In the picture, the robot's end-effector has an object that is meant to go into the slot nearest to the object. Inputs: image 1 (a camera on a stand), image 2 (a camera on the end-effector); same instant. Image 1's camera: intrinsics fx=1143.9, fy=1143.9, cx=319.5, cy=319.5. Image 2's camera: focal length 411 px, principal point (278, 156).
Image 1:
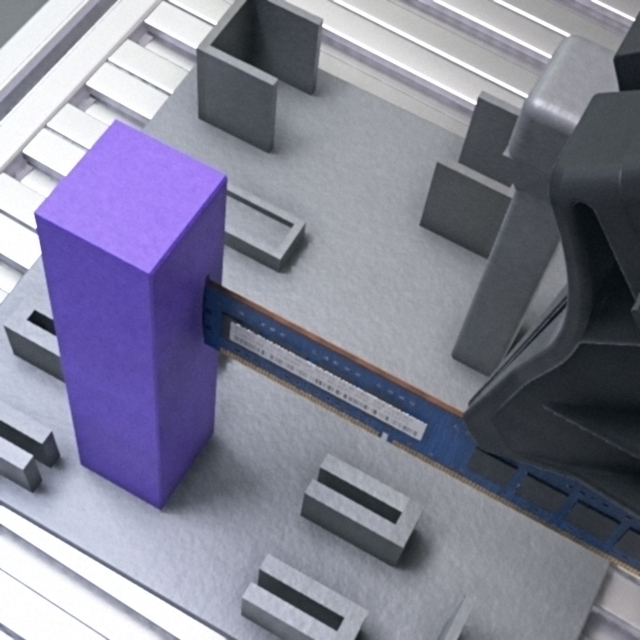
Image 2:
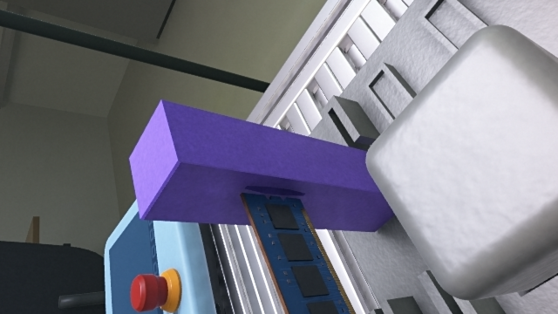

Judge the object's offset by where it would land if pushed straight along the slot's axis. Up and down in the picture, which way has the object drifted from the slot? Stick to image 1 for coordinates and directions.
Down
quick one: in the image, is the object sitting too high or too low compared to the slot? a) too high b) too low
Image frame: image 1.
b
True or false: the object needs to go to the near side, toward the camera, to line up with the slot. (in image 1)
False
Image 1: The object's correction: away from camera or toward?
Away from the camera.
